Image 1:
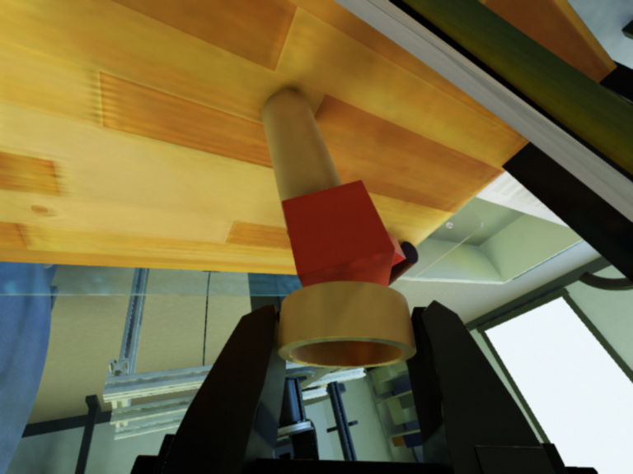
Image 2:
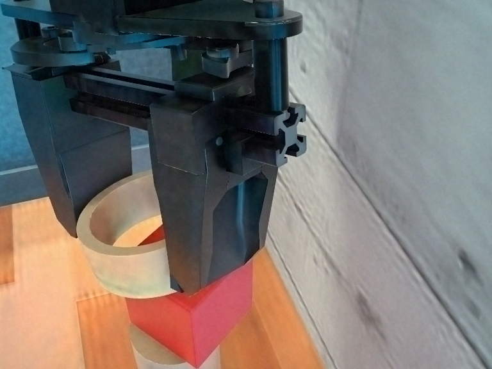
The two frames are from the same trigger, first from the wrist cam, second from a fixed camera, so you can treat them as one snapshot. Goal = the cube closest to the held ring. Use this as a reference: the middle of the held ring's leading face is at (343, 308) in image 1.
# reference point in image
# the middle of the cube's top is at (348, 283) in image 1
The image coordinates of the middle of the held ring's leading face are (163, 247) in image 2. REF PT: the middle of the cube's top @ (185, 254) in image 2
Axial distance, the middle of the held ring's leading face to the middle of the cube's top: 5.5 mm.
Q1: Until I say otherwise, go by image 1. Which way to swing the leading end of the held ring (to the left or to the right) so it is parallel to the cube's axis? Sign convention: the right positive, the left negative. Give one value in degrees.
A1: -14
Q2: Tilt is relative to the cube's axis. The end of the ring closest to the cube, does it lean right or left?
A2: It leans right.
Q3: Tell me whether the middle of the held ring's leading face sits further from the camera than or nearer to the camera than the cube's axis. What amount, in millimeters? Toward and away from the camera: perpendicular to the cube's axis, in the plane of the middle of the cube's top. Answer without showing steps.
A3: Further, 5 mm
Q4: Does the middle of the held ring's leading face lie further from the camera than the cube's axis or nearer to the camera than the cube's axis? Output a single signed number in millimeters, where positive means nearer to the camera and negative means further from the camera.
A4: -5
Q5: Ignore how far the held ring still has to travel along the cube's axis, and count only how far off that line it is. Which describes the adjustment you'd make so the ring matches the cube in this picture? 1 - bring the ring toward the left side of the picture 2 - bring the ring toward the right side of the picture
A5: 2
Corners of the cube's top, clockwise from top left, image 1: (296, 276), (396, 248), (388, 289), (311, 311)
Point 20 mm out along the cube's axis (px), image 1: (369, 345)
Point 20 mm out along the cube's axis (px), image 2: (180, 207)
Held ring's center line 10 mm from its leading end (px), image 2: (153, 220)
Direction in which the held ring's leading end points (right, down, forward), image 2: [0.19, 0.82, 0.54]
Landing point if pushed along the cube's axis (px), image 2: (165, 259)
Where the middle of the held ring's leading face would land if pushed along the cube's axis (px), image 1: (338, 293)
